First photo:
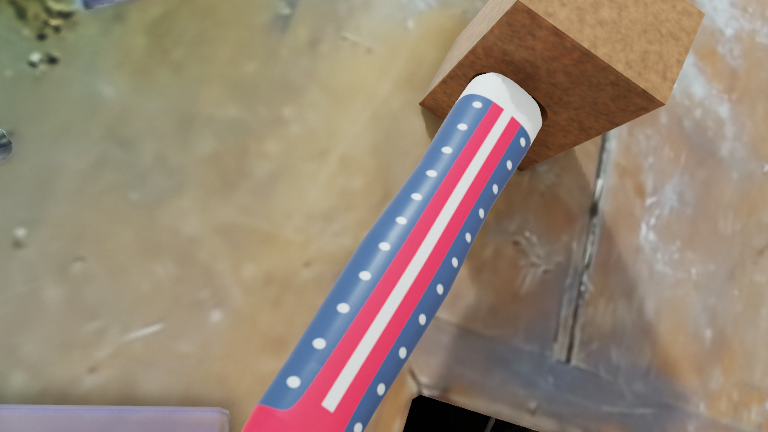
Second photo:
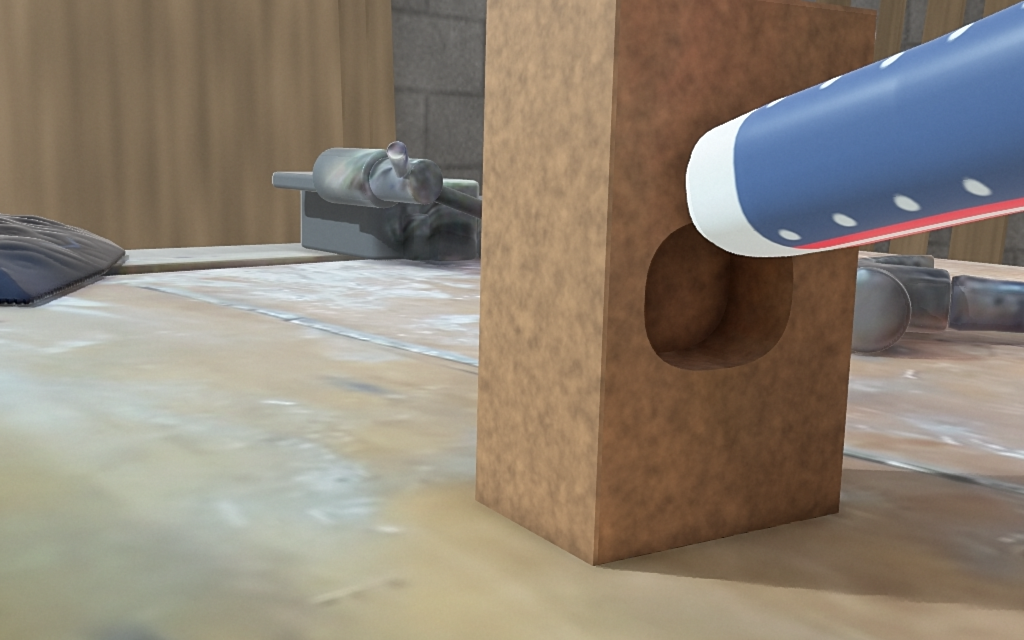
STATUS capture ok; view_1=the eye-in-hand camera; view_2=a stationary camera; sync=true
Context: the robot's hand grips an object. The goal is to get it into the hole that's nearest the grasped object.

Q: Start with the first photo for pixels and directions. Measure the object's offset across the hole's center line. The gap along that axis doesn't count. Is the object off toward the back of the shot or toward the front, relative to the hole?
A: Toward the front
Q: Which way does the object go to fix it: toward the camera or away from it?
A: Away from the camera, 19 mm.
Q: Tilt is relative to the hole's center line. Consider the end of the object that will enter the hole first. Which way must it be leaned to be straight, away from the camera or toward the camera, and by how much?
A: Toward the camera, 14.8°
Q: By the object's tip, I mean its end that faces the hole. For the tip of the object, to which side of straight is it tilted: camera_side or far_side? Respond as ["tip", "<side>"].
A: ["tip", "far_side"]
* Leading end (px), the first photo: (508, 99)
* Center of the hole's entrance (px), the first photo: (506, 101)
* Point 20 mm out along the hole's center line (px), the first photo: (485, 140)
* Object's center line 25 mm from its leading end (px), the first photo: (480, 142)
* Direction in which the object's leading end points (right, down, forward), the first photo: [0.50, -0.71, 0.50]
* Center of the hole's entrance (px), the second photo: (722, 294)
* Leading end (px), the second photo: (749, 194)
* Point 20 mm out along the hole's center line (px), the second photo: (806, 310)
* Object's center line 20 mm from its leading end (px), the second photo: (830, 170)
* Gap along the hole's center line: 10 mm
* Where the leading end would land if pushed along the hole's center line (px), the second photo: (709, 191)
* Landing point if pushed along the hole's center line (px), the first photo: (519, 78)
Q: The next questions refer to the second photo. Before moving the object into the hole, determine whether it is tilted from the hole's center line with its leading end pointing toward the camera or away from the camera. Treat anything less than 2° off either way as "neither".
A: Away
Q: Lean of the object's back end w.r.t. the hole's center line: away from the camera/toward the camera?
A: Toward
